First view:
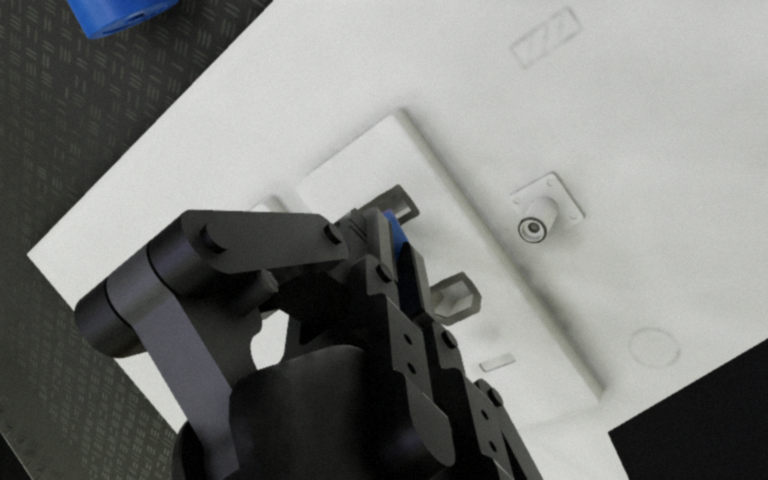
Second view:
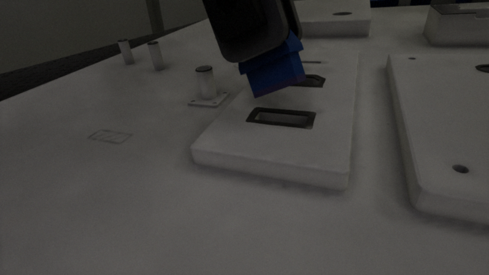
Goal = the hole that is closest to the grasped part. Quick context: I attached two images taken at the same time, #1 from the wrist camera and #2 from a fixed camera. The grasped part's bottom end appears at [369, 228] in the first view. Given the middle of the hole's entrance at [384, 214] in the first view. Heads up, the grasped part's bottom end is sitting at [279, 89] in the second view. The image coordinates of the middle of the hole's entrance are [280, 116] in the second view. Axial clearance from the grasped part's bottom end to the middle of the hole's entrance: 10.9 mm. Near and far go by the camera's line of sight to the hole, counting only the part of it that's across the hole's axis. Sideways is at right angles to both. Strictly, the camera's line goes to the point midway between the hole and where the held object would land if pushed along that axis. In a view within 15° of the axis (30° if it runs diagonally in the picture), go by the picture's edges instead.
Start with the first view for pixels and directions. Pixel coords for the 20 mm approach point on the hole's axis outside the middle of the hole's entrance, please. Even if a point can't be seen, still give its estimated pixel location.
[356, 242]

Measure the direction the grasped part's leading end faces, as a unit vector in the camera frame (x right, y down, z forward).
[-0.06, -0.47, 0.88]

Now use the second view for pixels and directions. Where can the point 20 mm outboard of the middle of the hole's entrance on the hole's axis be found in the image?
[279, 63]

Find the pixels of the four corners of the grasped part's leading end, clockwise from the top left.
[254, 98], [264, 95], [307, 79], [298, 82]

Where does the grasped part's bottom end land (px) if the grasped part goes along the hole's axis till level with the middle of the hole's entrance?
[280, 116]

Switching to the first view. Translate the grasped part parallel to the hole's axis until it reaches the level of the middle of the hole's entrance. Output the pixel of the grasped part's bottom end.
[384, 214]

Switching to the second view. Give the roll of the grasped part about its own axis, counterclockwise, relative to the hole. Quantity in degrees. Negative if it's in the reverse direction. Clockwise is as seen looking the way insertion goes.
-13

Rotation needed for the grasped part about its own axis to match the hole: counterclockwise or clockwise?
counterclockwise

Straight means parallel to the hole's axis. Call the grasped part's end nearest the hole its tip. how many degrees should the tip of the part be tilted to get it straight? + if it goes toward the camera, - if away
-23°

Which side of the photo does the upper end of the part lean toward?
The left.

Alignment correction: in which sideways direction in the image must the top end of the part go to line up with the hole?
Right

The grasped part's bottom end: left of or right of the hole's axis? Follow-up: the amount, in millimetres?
0 mm

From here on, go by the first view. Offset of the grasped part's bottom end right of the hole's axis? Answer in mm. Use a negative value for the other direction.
0
